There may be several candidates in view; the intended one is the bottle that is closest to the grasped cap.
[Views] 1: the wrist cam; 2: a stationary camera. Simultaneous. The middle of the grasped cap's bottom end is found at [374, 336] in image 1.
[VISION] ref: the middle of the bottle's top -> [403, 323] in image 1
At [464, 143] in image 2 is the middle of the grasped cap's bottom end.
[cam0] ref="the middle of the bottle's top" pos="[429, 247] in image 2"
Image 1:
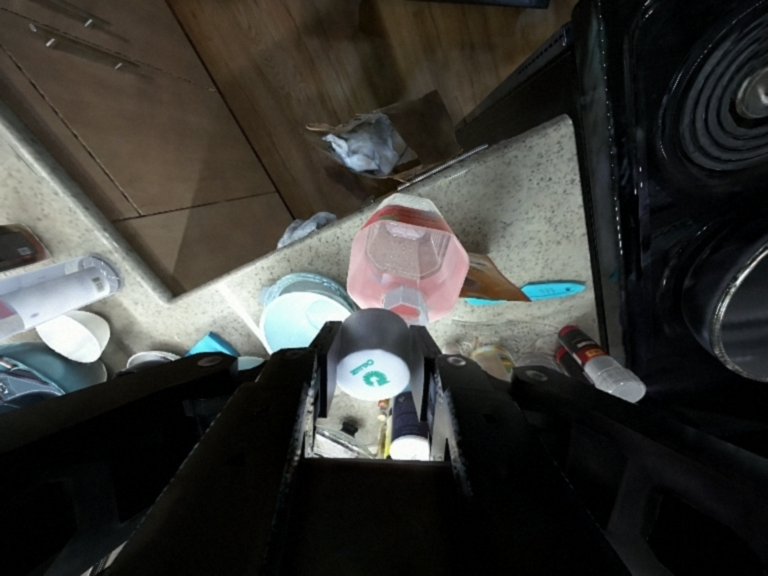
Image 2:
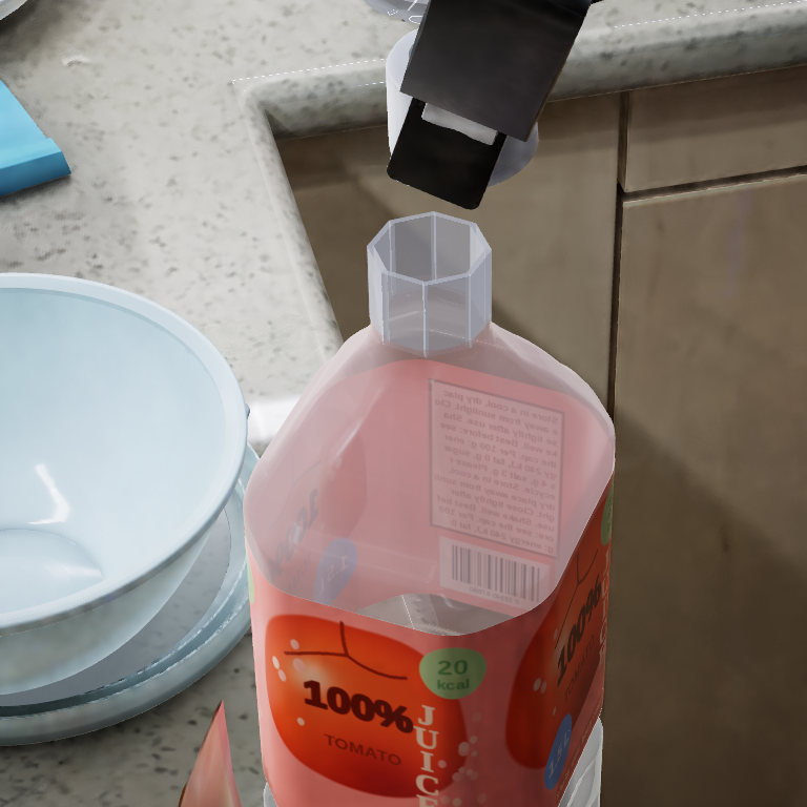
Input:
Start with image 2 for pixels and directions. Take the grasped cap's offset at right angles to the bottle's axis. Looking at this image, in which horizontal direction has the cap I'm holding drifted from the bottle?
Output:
To the right.

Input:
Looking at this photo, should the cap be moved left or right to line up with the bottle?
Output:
It should be moved left.

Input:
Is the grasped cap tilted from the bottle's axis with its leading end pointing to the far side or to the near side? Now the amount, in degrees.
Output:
Far side, 5°

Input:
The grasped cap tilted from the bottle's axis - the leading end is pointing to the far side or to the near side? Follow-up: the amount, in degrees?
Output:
Far side, 5°

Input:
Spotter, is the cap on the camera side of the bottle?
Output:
No

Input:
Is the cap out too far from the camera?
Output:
Yes

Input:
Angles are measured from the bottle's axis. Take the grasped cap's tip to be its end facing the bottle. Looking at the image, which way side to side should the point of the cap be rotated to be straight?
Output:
Left

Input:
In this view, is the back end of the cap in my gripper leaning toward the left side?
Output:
Yes
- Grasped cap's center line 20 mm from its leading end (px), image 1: [373, 370]
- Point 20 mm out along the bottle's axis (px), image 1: [402, 348]
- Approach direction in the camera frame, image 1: [0.09, -0.44, 0.90]
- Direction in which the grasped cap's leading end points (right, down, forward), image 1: [0.00, -0.50, 0.87]
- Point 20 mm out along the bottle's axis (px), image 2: [428, 172]
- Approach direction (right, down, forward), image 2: [0.02, 0.76, 0.65]
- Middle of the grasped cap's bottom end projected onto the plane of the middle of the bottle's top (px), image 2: [464, 215]
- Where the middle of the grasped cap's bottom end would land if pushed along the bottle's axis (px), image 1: [379, 314]

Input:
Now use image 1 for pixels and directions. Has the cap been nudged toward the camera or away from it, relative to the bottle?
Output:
Toward it

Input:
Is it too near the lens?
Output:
Yes
